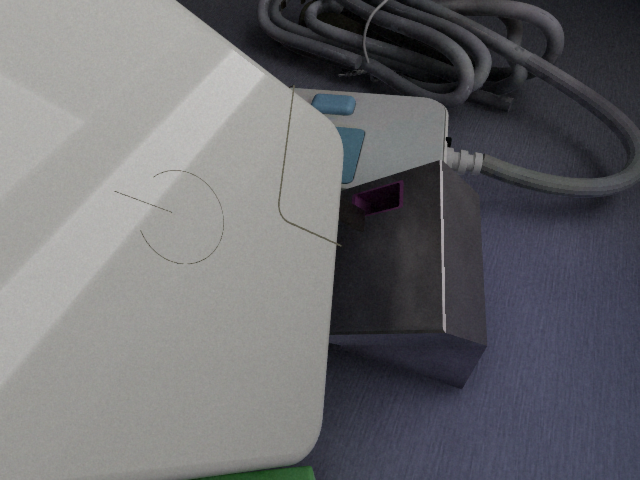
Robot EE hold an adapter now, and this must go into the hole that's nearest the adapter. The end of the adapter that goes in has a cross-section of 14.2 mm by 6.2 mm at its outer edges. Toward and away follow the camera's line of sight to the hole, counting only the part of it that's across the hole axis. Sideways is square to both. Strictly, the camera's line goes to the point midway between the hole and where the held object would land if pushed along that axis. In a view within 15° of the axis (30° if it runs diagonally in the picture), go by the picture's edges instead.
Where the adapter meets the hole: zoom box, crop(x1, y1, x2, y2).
crop(170, 110, 470, 410)
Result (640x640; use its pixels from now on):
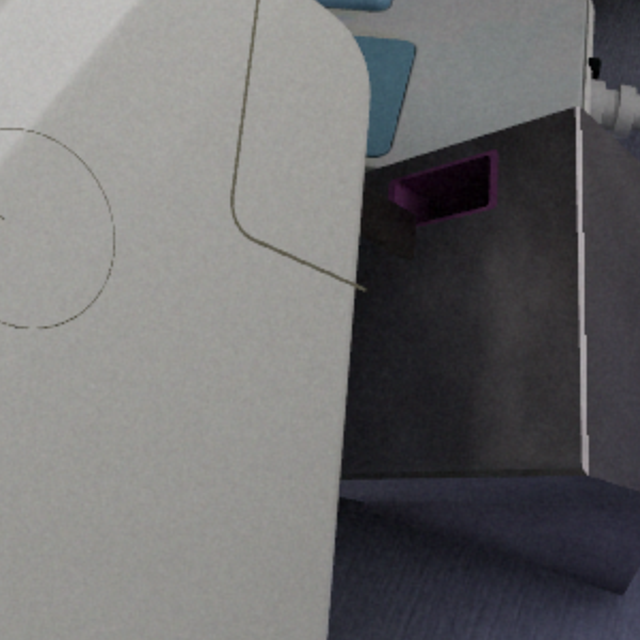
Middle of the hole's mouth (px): (439, 193)
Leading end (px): (372, 246)
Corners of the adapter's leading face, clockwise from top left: (333, 234), (418, 214), (416, 261), (329, 277)
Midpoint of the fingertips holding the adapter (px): (19, 248)
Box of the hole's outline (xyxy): [392, 154, 490, 229]
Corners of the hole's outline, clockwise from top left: (395, 182), (490, 154), (489, 205), (392, 229)
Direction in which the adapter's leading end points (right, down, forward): [0.66, 0.29, 0.70]
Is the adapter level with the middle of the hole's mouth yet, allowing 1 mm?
No
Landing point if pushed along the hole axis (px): (395, 258)
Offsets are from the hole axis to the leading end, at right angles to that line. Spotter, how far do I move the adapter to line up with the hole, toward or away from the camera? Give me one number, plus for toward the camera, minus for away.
+1.0 mm
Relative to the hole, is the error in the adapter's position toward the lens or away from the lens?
Away from the lens
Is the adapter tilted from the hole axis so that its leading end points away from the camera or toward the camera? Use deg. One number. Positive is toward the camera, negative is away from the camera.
-1
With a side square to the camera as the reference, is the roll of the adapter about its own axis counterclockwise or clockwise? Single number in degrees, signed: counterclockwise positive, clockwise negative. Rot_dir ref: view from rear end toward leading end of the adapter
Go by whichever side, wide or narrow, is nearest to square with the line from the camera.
30
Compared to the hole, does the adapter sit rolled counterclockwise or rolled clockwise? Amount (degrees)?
Clockwise, 1°
